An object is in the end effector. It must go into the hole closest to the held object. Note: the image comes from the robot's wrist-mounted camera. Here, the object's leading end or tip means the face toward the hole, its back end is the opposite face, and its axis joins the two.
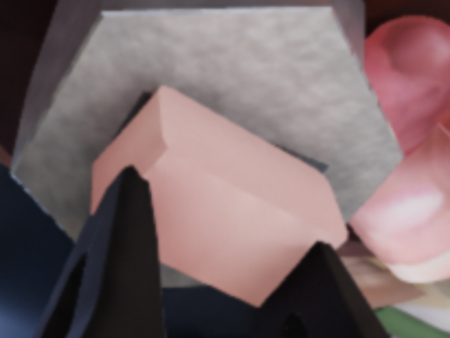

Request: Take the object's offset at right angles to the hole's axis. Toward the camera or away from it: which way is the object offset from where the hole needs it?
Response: Toward
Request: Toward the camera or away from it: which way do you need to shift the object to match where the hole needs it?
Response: Away
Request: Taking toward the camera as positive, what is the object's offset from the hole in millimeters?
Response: 2.5 mm
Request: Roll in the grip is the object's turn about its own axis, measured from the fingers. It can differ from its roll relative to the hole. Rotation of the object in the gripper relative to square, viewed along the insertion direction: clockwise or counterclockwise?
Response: Clockwise
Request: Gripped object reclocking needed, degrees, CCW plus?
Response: +10°
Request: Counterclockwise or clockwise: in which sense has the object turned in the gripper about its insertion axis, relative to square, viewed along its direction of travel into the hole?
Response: Clockwise
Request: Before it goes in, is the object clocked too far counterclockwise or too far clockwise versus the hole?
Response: clockwise
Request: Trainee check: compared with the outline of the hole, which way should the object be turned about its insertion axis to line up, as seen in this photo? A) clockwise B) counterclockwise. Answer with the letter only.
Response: B
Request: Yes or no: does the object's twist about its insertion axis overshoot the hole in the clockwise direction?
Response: Yes
